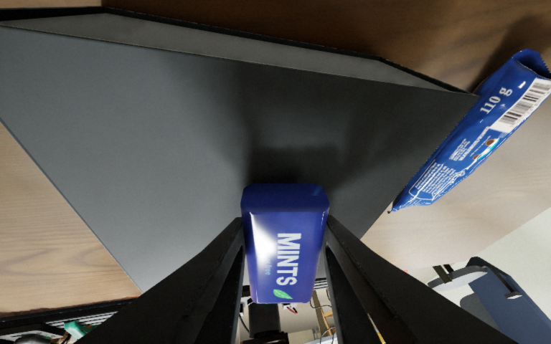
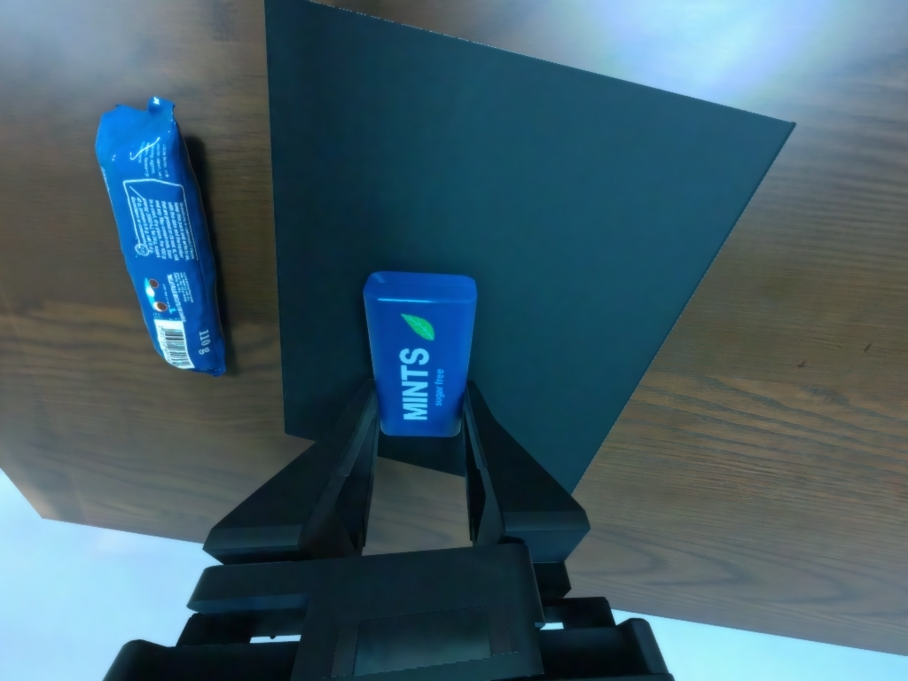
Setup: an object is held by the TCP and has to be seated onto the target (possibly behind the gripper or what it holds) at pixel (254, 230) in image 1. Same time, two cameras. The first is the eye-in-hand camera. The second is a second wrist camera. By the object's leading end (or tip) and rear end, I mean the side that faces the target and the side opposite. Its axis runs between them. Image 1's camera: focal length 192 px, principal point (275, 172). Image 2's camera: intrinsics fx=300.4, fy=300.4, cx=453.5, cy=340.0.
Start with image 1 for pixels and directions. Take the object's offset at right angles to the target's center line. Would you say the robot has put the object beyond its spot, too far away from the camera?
No
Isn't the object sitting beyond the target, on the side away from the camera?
No
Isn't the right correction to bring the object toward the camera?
No
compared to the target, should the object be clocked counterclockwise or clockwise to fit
clockwise
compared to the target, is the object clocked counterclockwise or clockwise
counterclockwise
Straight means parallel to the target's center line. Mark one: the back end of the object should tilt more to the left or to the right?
right
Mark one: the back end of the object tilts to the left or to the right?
left
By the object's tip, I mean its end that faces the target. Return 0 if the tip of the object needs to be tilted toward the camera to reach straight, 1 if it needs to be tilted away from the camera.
0
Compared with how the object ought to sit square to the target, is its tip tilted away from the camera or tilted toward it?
Away from the camera
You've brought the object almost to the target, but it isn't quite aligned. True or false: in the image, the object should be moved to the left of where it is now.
True
